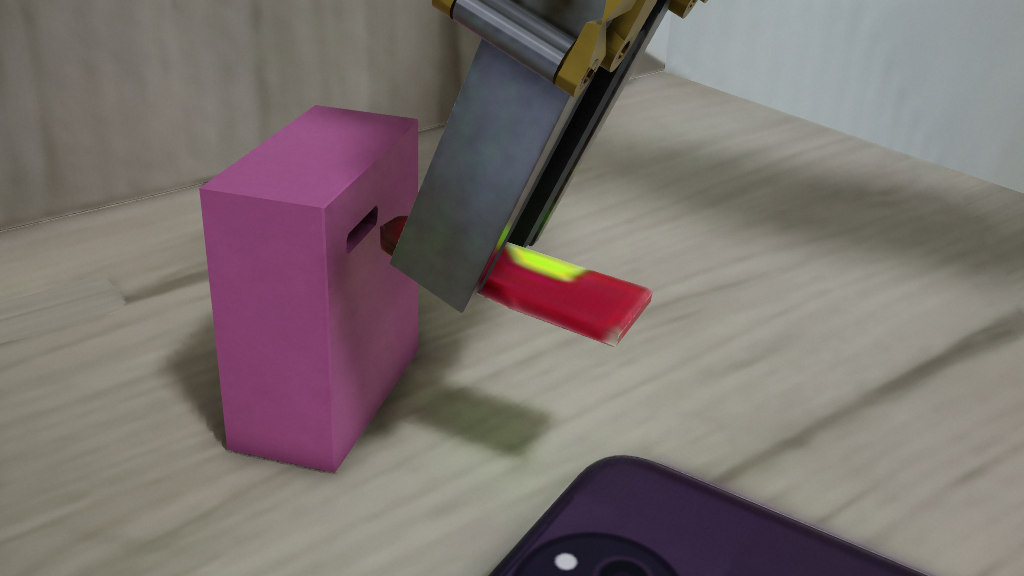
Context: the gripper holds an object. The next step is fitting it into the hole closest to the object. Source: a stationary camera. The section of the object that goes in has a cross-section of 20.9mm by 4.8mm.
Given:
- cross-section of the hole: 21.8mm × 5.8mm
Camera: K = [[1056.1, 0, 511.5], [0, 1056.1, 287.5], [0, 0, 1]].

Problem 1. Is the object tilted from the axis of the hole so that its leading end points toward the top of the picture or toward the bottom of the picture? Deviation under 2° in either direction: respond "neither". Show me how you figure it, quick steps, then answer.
Leading end at (384, 227)
50 mm back along its center line: (556, 288)
If it were straight, that would be at (569, 257)
The difference has a component of 32.7 px toward the bottom of the picture
At about 3.98 px/mm, that's 32.7 / 3.98 = 8.2 mm
Its back end leans asin(8.2 / 50) = 9° that way, so its leading end points toward the top of the picture
=> up
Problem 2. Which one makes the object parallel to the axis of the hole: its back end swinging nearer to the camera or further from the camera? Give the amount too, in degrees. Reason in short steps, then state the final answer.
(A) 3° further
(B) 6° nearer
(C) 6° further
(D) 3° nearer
If it were straight, the object would be seen about 70° from end-on
It's seen about 64° from end-on
Its back end leans 70 - 64 = 6° nearer to the camera, so its leading end points further from the camera
=> C
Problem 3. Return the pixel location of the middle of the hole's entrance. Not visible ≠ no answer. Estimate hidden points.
(362, 229)
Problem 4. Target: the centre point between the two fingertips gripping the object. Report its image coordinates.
(471, 244)
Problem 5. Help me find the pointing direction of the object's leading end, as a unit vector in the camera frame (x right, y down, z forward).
[-0.89, -0.32, 0.31]
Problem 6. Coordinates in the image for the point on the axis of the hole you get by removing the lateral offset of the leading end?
(385, 232)
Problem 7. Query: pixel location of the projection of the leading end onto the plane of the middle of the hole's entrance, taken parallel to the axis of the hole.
(362, 223)
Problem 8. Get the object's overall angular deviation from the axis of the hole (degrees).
11
